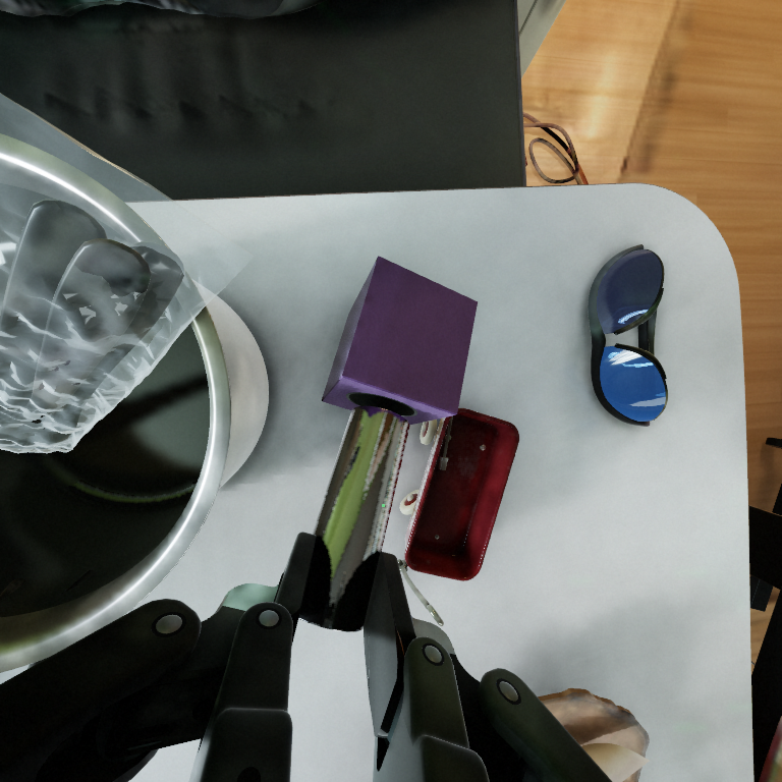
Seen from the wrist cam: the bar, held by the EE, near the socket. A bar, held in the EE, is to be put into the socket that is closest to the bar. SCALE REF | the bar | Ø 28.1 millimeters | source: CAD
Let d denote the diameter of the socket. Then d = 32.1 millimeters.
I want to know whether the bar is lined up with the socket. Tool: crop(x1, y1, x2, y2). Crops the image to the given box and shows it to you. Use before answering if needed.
crop(220, 350, 530, 660)
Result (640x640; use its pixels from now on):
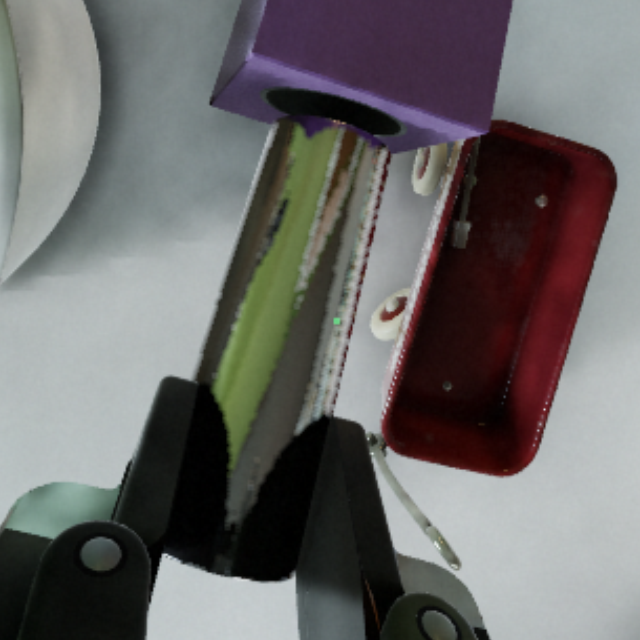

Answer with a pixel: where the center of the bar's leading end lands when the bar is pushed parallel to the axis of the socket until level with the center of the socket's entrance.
[338, 114]

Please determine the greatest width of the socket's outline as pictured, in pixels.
139 px

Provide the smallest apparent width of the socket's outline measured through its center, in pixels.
32 px

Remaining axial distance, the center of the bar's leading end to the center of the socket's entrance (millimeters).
6.7 mm

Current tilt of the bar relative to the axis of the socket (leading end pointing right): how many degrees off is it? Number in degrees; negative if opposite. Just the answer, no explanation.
1

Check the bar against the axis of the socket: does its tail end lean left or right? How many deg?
Left, 1°

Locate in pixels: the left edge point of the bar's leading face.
[271, 126]

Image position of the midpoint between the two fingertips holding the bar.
[248, 448]

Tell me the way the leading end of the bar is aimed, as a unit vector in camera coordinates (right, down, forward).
[0.24, -0.87, 0.43]

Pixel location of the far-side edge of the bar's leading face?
[325, 161]

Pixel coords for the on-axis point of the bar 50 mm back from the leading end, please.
[266, 379]

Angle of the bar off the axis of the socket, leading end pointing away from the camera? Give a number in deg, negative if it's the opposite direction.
10

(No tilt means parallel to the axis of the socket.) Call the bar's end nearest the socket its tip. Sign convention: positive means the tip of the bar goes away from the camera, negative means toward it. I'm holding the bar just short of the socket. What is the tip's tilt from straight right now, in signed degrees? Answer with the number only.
10

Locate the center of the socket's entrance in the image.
[333, 114]

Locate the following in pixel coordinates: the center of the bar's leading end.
[331, 142]

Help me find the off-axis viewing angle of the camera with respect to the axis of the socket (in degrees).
77°

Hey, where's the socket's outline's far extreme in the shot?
[329, 127]
